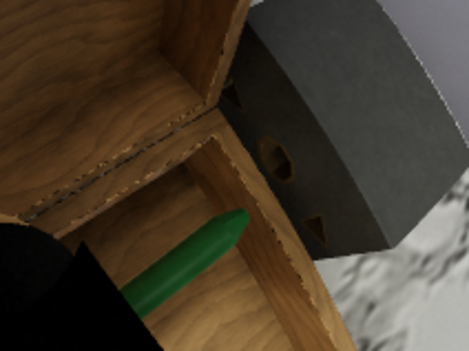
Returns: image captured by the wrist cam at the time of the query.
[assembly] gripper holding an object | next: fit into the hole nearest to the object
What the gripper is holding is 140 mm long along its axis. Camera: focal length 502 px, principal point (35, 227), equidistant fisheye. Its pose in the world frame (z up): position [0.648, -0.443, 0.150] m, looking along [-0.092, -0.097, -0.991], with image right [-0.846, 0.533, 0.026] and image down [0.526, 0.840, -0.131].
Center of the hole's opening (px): (275, 160)
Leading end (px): (244, 213)
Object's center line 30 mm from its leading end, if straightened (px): (148, 281)
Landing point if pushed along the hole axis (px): (287, 182)
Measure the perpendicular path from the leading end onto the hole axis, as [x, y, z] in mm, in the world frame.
[0.0, -6.4, 0.9]
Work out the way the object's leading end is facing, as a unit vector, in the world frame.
[-1.00, -0.06, 0.01]
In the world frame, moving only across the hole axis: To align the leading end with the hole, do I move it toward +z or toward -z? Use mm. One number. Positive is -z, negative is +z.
-0.9
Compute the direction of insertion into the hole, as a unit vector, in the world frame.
[-1.00, 0.00, 0.00]
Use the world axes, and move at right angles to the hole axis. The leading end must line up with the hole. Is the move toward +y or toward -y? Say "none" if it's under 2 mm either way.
-y
